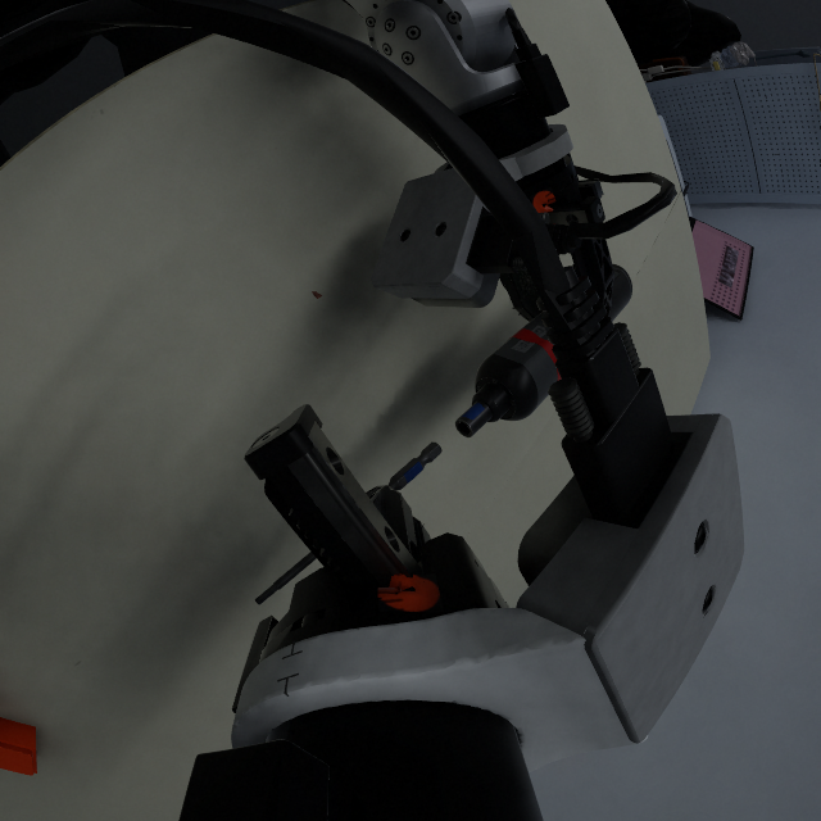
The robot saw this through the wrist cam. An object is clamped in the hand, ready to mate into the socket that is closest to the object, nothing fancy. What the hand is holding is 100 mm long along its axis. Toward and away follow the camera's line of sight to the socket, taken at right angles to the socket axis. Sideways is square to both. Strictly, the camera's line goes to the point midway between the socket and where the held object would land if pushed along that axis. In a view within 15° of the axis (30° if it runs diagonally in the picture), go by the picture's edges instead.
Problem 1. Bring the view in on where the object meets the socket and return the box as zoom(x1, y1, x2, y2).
zoom(390, 360, 520, 490)
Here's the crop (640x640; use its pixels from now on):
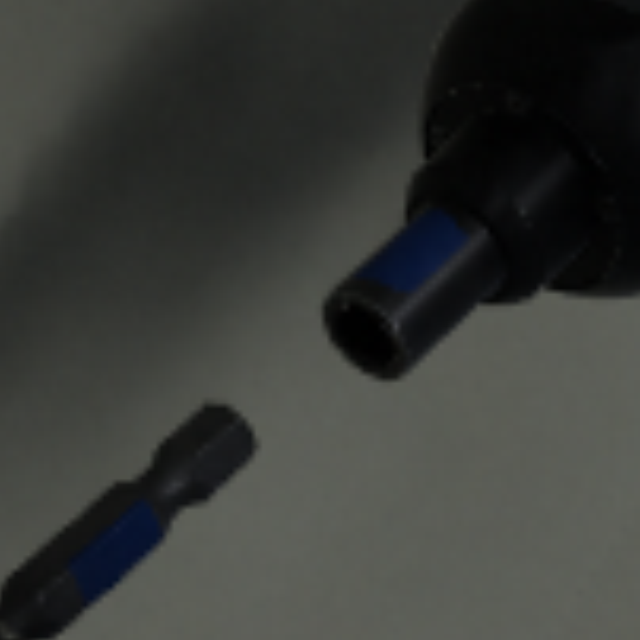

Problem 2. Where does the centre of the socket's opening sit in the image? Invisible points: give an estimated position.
(363, 337)

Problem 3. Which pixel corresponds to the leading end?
(234, 427)

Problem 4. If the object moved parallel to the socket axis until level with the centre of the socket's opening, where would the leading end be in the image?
(330, 339)

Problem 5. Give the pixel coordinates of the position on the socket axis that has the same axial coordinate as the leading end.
(266, 427)

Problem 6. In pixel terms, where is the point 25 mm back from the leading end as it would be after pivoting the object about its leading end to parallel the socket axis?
(38, 602)

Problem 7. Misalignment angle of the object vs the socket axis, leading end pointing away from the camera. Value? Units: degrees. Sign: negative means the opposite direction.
-1

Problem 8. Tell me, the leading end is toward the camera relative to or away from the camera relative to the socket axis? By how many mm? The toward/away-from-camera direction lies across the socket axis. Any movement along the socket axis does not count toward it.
away, 4.5 mm

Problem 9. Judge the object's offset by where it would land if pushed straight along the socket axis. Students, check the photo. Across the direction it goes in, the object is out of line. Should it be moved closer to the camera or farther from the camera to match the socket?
Closer
